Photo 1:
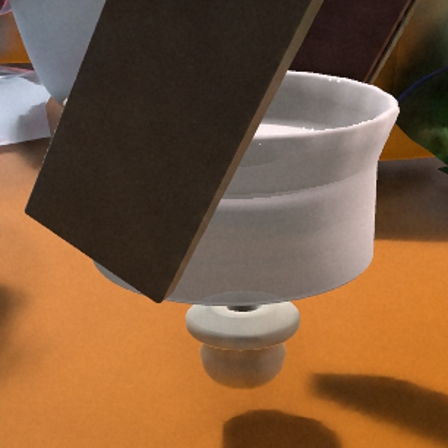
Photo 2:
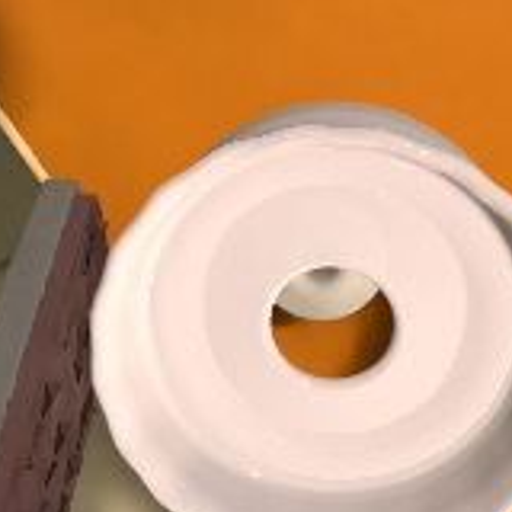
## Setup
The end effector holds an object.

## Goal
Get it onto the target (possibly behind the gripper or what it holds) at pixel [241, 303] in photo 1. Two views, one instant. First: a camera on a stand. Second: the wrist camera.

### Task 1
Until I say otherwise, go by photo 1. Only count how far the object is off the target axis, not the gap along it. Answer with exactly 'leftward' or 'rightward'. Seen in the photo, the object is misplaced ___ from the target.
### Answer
leftward
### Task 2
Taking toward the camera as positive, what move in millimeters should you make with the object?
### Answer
2.3 mm
